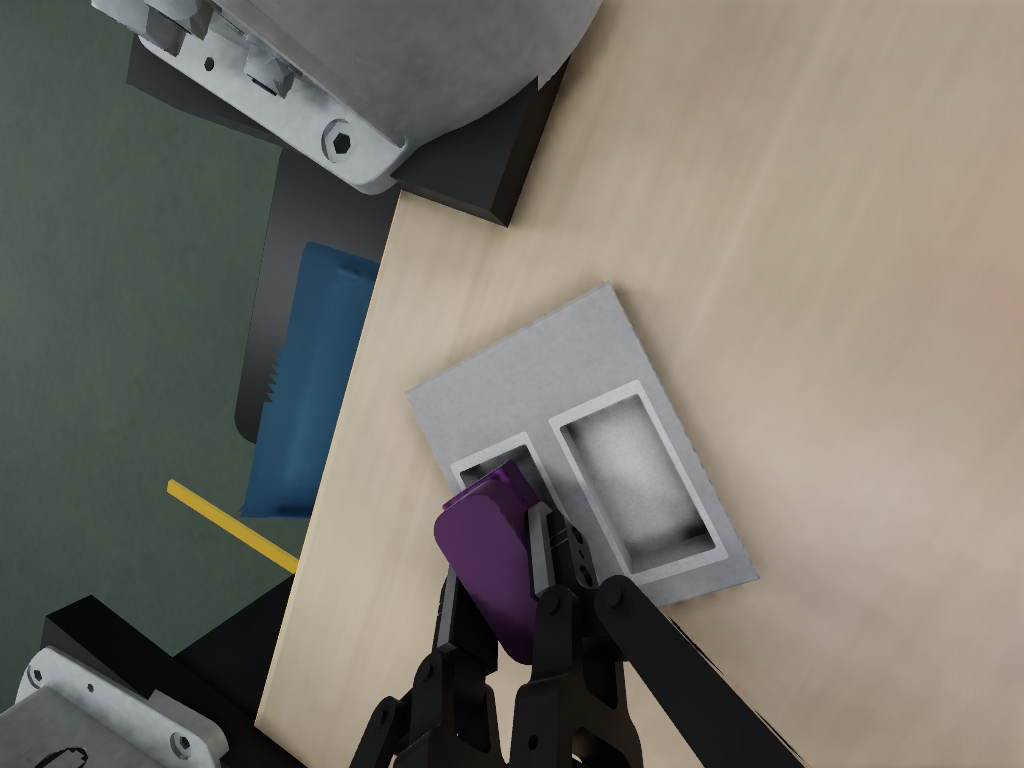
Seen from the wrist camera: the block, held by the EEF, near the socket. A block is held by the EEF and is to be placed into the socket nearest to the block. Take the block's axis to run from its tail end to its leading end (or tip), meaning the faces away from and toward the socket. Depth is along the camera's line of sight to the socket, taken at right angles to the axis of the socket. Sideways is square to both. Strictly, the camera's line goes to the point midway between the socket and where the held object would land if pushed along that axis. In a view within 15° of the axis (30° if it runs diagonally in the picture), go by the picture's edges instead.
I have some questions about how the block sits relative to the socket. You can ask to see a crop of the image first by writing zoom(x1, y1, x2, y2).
zoom(400, 410, 700, 710)
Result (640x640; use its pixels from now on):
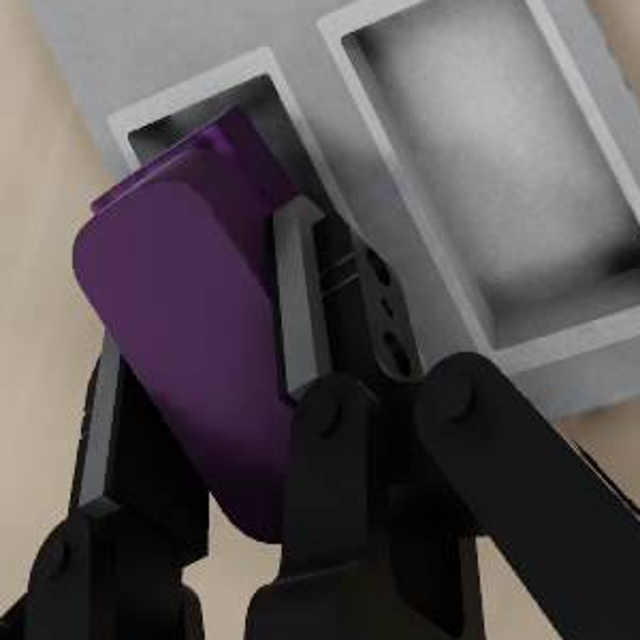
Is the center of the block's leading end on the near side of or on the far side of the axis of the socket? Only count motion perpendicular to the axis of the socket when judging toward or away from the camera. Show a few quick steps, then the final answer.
Leading end at (267, 276), socket at (266, 250)
Gap along the axis ≈ 2.6 mm
Pushed straight in, it lands at (270, 270)
Its miss has a component of 14.5 px to the far side
Scale that way ≈ 4.58 px/mm
Offset = 14.5 / 4.58 = 3.2 mm
=> far side
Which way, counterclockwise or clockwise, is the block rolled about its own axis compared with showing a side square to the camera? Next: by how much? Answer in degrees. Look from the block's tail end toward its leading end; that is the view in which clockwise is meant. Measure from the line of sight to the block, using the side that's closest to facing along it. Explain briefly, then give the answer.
Across its leading end, its midline runs from (178, 141) to (360, 417)
Square to the camera, that would run from (138, 185) to (407, 375)
So it's rolled about 24° clockwise
=> clockwise, 24°
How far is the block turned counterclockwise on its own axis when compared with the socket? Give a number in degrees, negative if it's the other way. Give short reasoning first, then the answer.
Across its leading end, its midline runs from (178, 141) to (360, 417)
Matched to the socket, that would run from (199, 129) to (337, 427)
So it's rolled about 10° counterclockwise
=> 10
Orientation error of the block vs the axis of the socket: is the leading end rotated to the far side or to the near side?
far side
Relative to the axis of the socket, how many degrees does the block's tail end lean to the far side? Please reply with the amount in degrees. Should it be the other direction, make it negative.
-2
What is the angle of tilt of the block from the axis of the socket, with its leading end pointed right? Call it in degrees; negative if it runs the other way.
2
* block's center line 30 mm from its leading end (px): (219, 354)
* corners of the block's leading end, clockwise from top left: (120, 181), (239, 99), (429, 381), (295, 452)
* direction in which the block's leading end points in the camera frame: [0.29, -0.06, 0.96]
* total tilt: 2°
